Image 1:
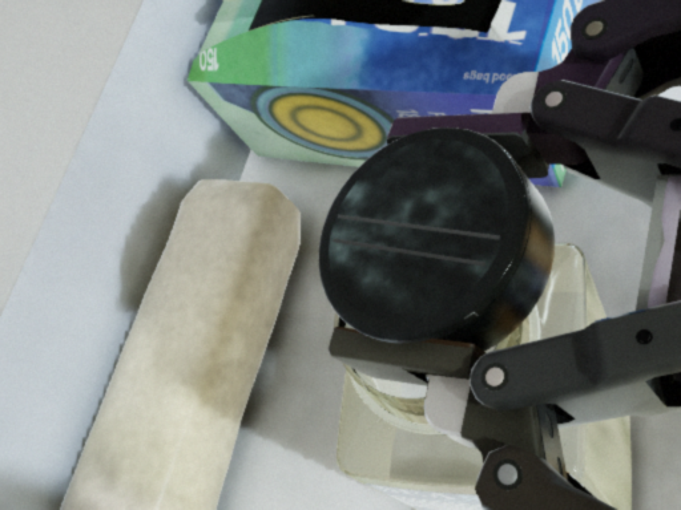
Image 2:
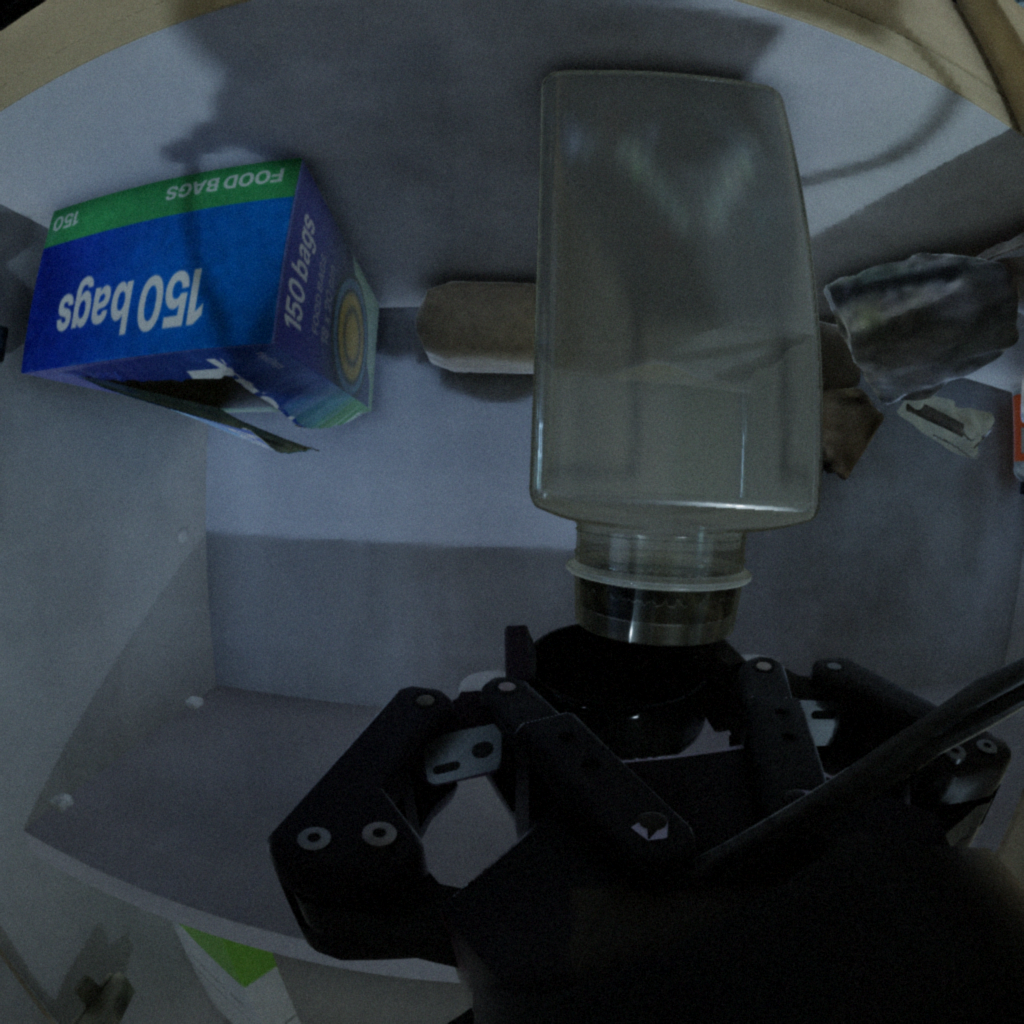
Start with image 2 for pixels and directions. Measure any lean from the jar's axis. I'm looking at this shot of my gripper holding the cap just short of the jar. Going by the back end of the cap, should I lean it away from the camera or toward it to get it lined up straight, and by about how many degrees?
Toward the camera, 9°
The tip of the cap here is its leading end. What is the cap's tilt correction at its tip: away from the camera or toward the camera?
The tip needs 9° away from the camera.
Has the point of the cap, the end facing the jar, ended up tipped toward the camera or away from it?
Toward the camera
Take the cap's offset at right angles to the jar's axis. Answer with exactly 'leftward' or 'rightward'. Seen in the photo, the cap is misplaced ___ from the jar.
leftward
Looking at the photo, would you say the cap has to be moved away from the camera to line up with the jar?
Yes
